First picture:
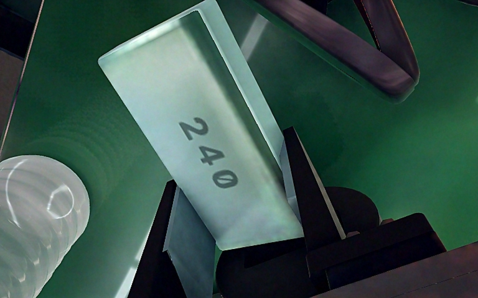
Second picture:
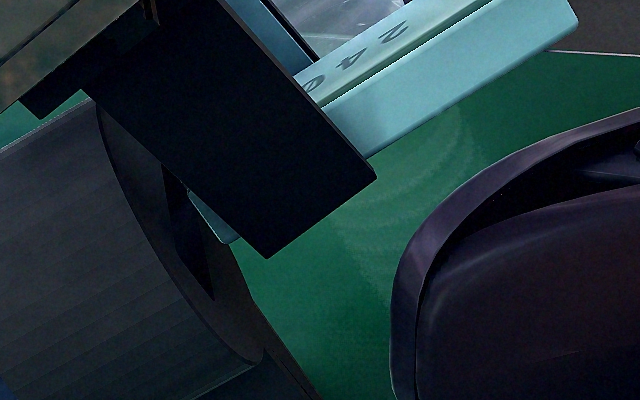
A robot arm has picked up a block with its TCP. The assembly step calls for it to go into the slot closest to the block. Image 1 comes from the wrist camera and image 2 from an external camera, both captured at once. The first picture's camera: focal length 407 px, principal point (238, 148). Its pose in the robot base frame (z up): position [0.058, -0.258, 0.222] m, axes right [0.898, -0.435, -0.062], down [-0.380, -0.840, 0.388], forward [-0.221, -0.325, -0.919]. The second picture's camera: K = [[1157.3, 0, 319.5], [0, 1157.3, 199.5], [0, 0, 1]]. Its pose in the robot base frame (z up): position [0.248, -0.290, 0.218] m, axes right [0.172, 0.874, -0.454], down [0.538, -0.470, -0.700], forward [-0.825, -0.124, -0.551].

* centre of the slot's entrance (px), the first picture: (291, 238)
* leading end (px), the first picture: (269, 231)
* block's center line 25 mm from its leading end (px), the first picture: (242, 184)
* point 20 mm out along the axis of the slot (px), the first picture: (270, 200)
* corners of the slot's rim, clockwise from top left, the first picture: (245, 245), (338, 208), (345, 231), (243, 269)
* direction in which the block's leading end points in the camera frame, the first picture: [0.45, 0.81, 0.38]
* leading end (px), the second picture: (208, 189)
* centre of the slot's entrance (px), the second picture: (185, 224)
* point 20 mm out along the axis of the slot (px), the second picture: (260, 182)
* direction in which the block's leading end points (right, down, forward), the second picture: [-0.84, 0.52, 0.15]
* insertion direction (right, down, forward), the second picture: [-0.87, 0.49, 0.10]
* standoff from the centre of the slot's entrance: 8 mm
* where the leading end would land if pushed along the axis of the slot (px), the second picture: (180, 206)
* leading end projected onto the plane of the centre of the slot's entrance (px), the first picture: (277, 246)
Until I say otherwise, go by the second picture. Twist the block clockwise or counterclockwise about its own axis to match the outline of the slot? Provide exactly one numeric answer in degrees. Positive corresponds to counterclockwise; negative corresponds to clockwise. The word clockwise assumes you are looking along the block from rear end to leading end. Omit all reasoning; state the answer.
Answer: 16
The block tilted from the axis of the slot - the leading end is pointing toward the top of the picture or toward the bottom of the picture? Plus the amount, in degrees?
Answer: 2 deg down
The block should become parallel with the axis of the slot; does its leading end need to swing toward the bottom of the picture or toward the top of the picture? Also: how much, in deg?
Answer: 2 deg up
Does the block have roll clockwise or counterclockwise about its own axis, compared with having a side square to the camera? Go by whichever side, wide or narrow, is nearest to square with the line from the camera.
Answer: counterclockwise
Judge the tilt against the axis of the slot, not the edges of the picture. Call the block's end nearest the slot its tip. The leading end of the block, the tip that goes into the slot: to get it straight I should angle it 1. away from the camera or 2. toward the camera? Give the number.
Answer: 2
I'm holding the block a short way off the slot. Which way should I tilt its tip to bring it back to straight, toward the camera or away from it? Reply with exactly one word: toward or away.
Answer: toward
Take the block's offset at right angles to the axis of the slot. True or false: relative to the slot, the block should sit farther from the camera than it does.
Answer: False
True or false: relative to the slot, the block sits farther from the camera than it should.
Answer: True
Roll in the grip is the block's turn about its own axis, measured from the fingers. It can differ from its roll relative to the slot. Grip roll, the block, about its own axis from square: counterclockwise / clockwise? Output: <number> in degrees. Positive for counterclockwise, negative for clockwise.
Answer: -15
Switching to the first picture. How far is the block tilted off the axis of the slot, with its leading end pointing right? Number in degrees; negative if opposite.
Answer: 0
